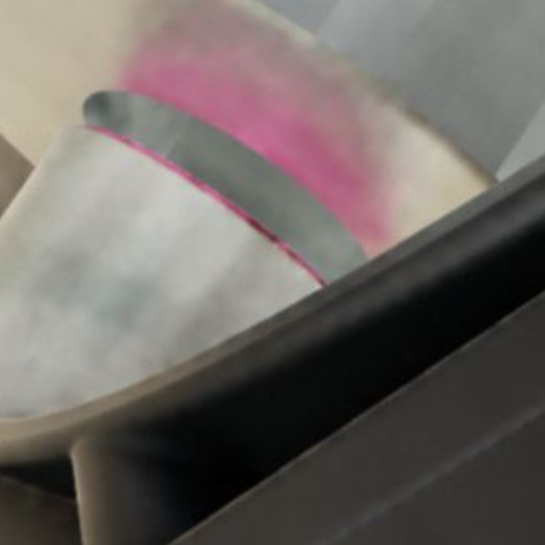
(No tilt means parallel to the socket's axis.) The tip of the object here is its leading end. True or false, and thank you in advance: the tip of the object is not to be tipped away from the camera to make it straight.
False

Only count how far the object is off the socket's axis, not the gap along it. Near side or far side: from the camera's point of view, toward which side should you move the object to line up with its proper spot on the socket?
Far side
